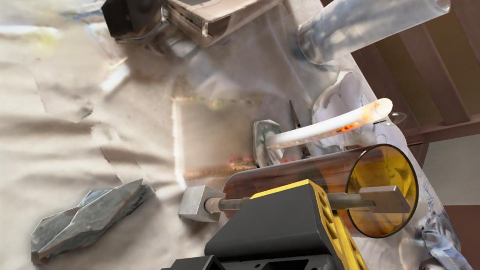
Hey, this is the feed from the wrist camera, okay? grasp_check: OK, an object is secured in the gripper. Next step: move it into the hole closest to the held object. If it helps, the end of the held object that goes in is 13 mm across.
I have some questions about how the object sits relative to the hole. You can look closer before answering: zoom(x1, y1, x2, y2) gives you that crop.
zoom(170, 150, 270, 250)
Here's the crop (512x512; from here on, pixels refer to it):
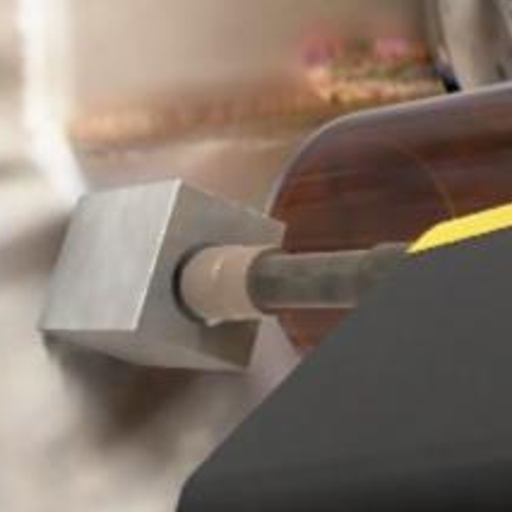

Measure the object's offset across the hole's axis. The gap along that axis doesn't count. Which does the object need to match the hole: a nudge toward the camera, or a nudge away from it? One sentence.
It needs a nudge away from the camera.

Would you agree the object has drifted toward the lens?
Yes
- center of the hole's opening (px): (207, 283)
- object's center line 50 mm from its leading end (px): (355, 279)
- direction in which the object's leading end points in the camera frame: [-0.58, 0.22, 0.78]
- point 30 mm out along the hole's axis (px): (294, 280)

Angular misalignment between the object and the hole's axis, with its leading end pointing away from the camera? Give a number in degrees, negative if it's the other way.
0
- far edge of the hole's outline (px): (242, 282)
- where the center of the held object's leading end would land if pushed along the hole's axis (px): (198, 284)
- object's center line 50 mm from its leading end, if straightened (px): (355, 277)
